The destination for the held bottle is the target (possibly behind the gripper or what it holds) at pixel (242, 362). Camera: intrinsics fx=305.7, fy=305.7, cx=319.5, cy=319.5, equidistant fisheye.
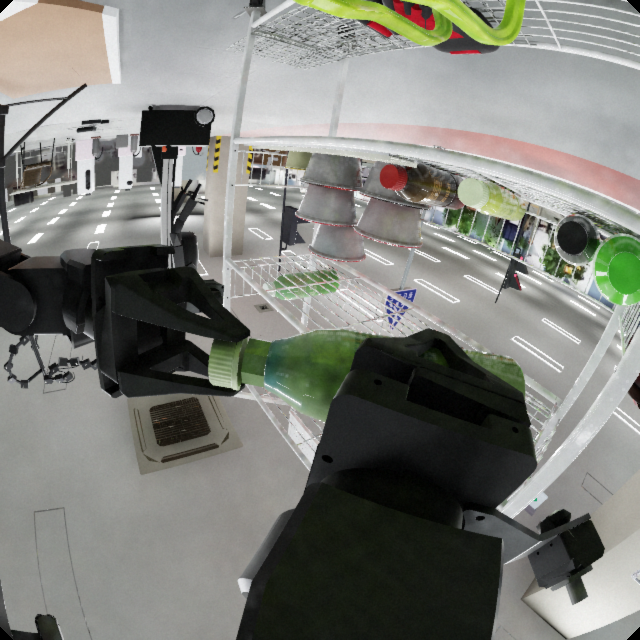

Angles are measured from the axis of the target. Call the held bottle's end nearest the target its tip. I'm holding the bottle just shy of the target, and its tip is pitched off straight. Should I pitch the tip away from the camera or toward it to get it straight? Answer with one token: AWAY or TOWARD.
TOWARD

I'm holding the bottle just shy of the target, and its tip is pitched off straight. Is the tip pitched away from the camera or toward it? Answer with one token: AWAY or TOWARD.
AWAY

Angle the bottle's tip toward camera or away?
toward

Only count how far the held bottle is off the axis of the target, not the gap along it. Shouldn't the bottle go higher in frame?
No

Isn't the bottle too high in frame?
Yes

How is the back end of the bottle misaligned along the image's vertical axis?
Tilted down
